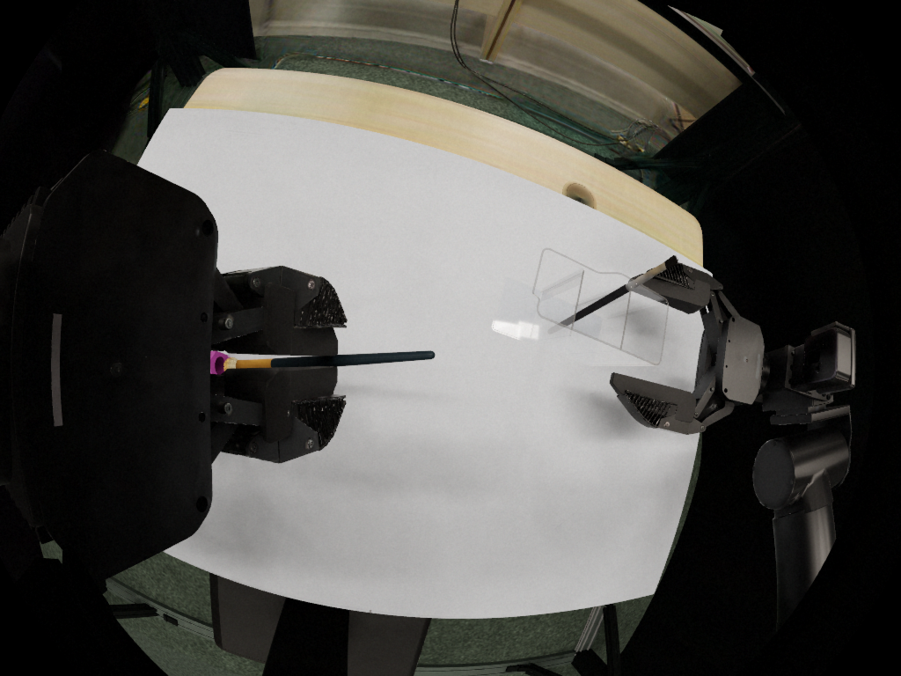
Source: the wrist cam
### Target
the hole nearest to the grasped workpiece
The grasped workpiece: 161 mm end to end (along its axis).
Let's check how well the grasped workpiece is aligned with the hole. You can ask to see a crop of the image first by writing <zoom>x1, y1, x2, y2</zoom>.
<zoom>190, 330, 290, 430</zoom>
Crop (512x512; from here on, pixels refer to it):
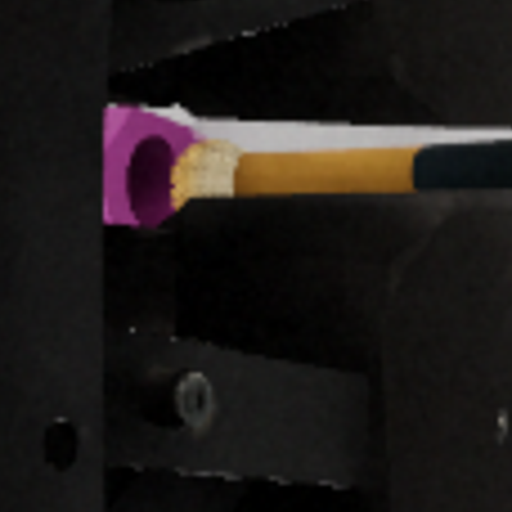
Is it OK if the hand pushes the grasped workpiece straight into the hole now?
Not yet. Shift the grasped workpiece 3.6 mm away from the viewer. Then guide it straight in.
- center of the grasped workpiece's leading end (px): [181, 184]
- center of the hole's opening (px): [153, 183]
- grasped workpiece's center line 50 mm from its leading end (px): [420, 172]
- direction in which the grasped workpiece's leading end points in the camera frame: [-0.97, 0.07, 0.22]
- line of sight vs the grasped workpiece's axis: 40°
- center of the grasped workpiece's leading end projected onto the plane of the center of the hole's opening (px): [136, 186]
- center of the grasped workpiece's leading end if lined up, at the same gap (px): [199, 180]
